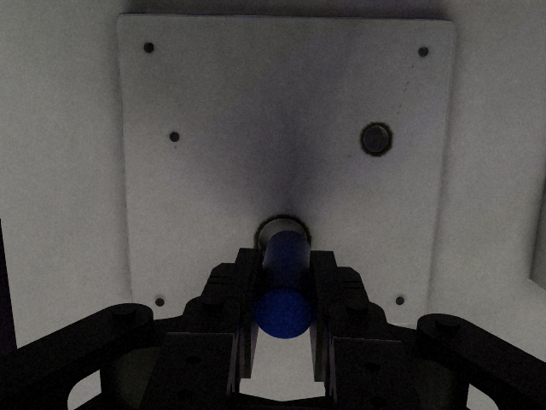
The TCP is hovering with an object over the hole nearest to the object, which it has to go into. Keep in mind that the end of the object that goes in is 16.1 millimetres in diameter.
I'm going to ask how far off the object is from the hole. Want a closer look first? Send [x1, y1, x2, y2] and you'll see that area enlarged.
[210, 200, 380, 370]
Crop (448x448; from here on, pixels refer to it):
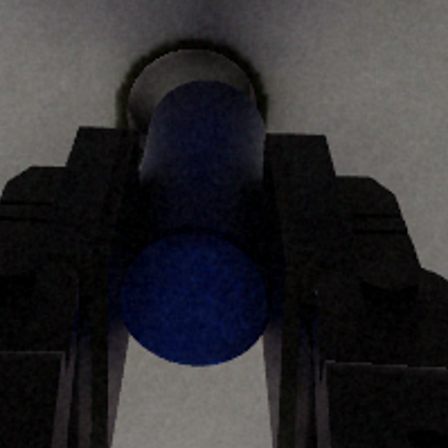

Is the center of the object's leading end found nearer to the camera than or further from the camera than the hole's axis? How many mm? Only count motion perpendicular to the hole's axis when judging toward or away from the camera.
further, 2 mm

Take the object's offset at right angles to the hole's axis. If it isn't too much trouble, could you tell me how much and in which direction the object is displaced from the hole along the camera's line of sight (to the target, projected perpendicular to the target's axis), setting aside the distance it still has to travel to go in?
2 mm away from the camera

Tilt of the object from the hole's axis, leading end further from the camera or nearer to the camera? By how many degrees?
further, 1.8°

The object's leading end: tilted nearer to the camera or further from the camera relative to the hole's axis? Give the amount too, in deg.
further, 1.8°

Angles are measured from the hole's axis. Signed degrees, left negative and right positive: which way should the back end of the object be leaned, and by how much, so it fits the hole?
+5.3°

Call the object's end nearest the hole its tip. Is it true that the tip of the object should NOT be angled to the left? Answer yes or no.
no

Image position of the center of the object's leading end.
x=207, y=134

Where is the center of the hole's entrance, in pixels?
x=191, y=111

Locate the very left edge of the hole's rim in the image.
x=127, y=123

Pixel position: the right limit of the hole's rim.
x=256, y=99

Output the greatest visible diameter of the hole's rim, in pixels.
130 px

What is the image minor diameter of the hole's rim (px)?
121 px

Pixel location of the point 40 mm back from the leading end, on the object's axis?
x=198, y=261

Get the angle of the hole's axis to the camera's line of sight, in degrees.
20.0°

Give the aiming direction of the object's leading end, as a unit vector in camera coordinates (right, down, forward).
[0.05, -0.25, 0.97]

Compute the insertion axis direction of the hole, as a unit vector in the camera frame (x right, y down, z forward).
[-0.04, -0.27, 0.96]

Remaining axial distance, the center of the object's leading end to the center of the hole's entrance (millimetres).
3 mm

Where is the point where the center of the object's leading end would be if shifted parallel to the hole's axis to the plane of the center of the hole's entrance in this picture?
x=205, y=125
